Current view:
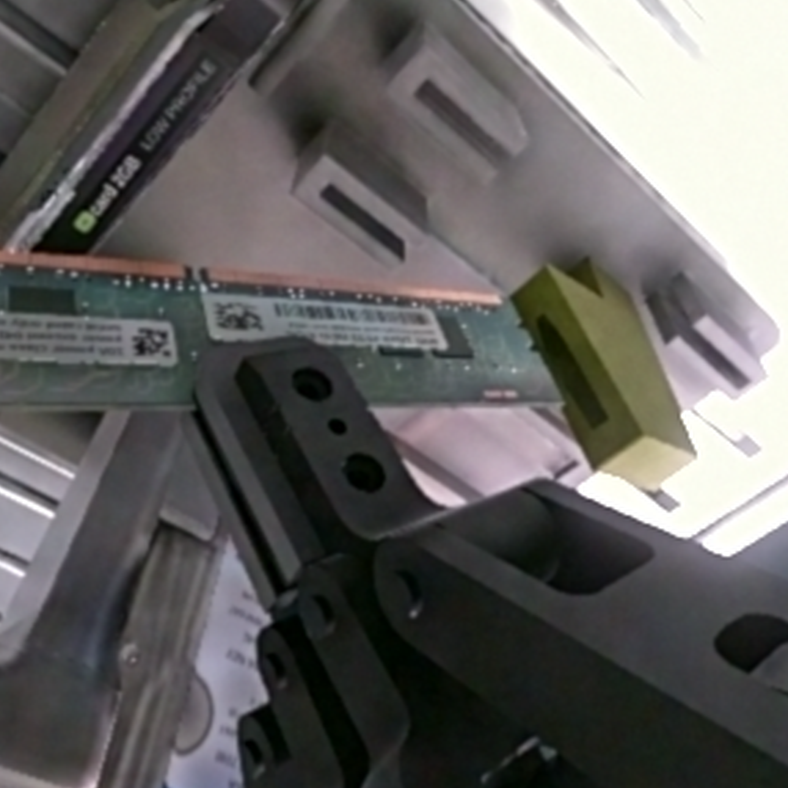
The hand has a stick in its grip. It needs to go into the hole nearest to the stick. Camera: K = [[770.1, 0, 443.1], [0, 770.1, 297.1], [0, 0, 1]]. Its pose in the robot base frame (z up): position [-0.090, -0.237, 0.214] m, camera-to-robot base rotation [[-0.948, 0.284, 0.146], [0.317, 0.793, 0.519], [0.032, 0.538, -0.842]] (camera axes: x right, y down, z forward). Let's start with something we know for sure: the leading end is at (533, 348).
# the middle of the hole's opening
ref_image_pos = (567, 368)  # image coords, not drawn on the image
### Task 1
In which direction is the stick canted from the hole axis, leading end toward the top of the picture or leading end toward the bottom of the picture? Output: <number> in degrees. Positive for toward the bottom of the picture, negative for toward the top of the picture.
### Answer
-17
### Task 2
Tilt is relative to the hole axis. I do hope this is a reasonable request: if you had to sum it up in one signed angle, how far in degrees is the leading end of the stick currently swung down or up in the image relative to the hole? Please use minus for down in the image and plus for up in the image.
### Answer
+17°
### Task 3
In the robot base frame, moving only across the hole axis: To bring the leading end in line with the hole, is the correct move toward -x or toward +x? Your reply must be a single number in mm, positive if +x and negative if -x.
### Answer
1
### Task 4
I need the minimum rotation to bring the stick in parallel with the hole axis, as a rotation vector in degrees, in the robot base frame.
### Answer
[5, -6, -18]
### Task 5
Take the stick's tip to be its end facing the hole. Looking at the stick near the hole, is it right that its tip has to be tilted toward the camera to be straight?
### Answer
No
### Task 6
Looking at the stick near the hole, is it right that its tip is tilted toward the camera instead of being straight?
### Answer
Yes
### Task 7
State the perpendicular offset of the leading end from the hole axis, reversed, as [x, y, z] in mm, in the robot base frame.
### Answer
[0.6, 0.4, 0.1]
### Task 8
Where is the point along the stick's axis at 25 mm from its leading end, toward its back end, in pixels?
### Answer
(439, 344)
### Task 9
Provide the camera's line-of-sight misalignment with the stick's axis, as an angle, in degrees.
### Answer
50
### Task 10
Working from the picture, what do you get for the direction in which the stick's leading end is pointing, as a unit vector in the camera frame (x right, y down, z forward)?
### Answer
[0.83, 0.07, 0.55]
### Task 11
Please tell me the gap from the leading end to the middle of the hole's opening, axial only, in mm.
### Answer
15
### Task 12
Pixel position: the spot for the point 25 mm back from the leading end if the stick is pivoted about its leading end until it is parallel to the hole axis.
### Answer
(462, 315)
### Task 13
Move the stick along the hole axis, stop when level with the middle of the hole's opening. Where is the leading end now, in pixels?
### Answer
(569, 365)
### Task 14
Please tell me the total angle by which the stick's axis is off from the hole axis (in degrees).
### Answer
19
